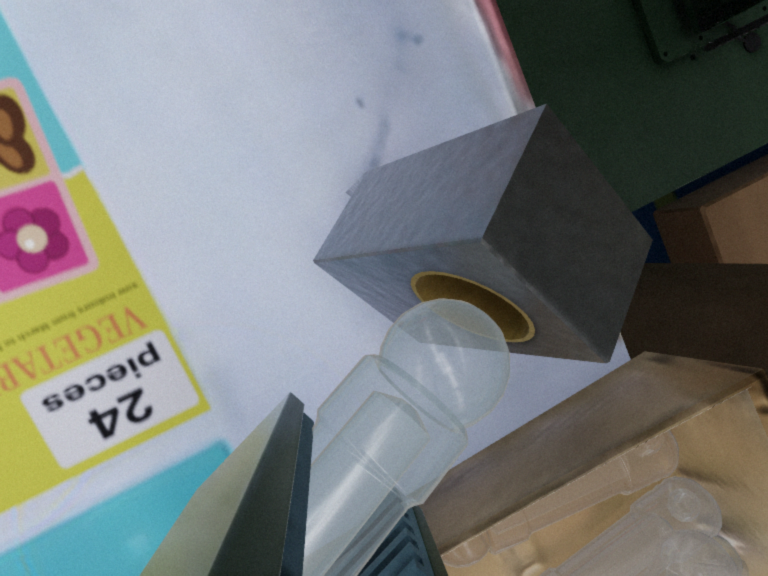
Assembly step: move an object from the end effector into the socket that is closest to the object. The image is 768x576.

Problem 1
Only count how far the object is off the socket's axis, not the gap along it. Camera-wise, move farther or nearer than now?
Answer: Farther

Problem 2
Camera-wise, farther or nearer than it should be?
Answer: Nearer

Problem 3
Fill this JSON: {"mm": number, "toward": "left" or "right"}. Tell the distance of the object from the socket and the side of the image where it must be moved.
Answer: {"mm": 2.7, "toward": "left"}

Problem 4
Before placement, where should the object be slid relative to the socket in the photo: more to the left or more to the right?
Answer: It should be slid more to the left.

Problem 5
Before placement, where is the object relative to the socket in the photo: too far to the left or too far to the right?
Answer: It's too far to the right.

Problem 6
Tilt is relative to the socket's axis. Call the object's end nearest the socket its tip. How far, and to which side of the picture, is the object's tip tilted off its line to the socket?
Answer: 14° to the right
